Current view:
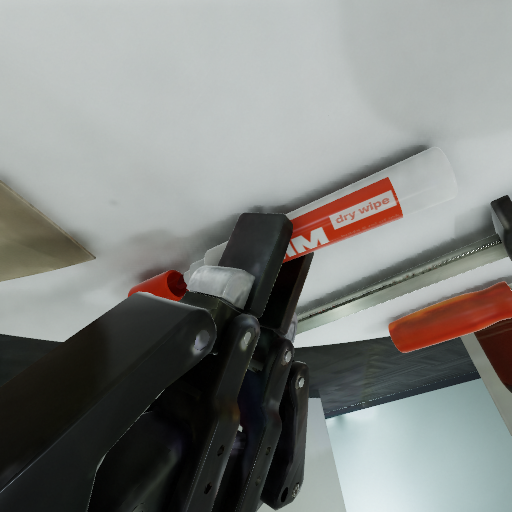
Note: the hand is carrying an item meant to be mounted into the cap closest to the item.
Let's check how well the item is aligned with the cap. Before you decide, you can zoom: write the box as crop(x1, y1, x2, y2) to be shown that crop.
crop(130, 250, 230, 350)
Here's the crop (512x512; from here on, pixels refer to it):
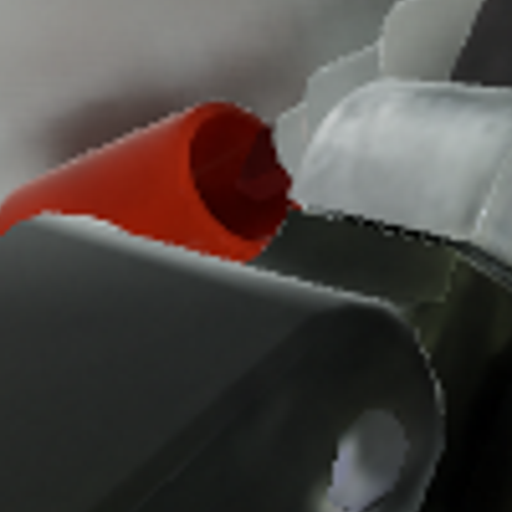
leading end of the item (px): [247, 179]
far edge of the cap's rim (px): [282, 156]
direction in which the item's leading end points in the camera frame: [-0.87, 0.36, 0.34]
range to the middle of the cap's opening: 14.6 cm
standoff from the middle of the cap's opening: 0.4 mm
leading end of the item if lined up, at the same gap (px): [246, 175]
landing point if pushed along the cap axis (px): [243, 181]
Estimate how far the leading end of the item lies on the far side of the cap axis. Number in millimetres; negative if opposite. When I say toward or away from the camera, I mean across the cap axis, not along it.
-0.1
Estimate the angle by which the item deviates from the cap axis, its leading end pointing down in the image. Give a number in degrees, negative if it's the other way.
-5
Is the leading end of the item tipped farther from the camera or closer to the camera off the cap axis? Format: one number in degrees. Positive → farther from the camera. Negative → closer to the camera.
-5
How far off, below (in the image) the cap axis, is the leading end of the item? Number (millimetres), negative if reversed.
0.4
